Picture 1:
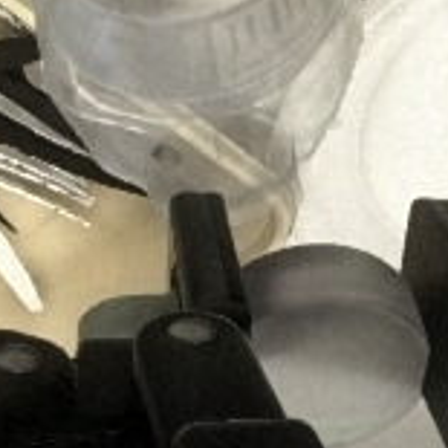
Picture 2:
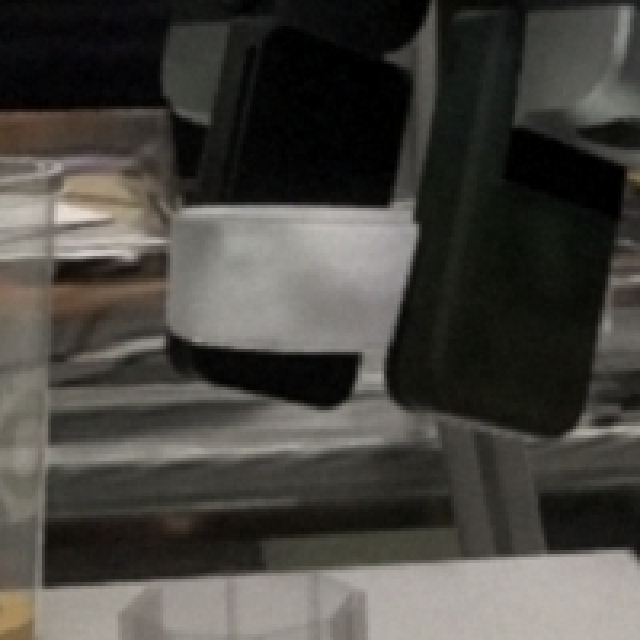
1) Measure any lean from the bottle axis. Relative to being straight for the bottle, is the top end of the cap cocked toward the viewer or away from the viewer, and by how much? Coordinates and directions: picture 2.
Away from the viewer, 5°
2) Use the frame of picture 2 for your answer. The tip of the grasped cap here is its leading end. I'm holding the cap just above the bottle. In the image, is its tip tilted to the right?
No
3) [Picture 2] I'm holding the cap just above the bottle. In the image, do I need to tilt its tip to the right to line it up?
Yes
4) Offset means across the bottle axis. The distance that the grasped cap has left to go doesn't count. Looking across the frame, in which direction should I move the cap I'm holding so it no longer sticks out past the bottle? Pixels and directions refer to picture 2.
To the left.
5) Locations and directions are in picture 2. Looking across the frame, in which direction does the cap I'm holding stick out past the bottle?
To the right.
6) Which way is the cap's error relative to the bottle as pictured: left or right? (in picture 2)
Right
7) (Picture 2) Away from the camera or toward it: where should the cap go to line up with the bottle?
Away from it
